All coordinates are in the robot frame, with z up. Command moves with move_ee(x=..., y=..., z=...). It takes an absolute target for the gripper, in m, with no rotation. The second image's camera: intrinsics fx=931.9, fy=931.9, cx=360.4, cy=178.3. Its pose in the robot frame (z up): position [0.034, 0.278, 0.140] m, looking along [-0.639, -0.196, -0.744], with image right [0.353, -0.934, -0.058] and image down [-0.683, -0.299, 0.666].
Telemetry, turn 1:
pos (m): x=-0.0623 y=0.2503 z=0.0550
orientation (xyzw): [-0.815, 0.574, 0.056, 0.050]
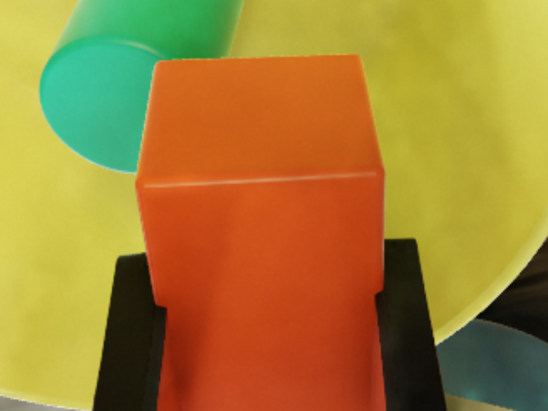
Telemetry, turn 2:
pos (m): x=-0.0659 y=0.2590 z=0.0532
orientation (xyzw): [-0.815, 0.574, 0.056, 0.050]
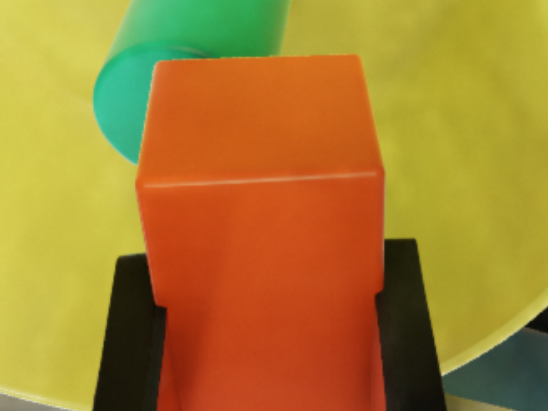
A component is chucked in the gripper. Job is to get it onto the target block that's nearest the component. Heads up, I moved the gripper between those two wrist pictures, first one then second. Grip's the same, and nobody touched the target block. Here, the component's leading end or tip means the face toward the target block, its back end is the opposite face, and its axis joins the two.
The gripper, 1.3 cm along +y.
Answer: move_ee(x=-0.0659, y=0.2720, z=0.0532)
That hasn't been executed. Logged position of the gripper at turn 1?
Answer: x=-0.0623 y=0.2503 z=0.0550
